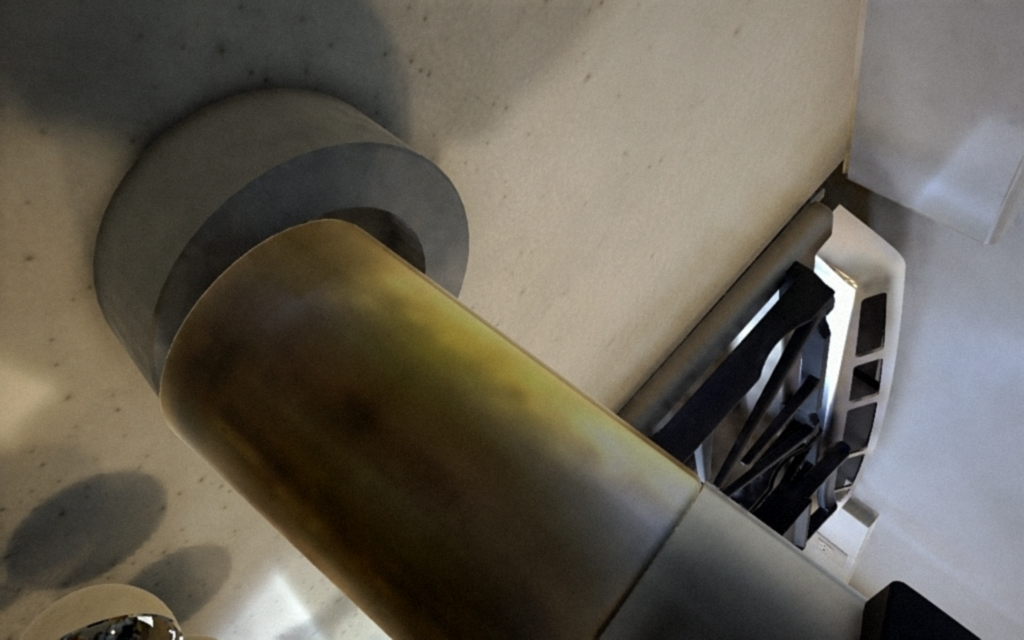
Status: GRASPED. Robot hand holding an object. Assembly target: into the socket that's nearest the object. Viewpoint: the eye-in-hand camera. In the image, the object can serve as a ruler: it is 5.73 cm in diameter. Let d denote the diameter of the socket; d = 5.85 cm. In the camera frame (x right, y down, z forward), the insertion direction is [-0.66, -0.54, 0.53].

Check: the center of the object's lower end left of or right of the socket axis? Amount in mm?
left, 12.8 mm
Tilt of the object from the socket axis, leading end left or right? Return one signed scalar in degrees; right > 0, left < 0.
-6
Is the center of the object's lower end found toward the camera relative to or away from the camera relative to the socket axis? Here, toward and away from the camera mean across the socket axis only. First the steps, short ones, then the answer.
Leading end at (276, 330), socket at (333, 309)
Gap along the axis ≈ 15.2 mm
Pushed straight in, it lands at (243, 294)
Its miss has a component of 71.0 px toward the camera
Scale that way ≈ 2.99 px/mm
Offset = 71.0 / 2.99 = 23.7 mm
Final answer: toward
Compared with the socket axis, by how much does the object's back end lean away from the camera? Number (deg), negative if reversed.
13
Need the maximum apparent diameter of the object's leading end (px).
274 px
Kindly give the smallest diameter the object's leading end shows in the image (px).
142 px
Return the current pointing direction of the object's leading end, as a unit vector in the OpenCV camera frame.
[-0.77, -0.56, 0.30]
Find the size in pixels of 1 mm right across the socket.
4.0
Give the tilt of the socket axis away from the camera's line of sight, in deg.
48 degrees
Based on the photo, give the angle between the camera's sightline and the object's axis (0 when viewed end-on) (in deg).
59 degrees
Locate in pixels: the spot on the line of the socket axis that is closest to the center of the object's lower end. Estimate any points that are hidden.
(366, 342)
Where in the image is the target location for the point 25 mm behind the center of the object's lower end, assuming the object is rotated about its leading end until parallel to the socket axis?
(338, 399)
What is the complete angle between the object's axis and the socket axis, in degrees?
15 degrees
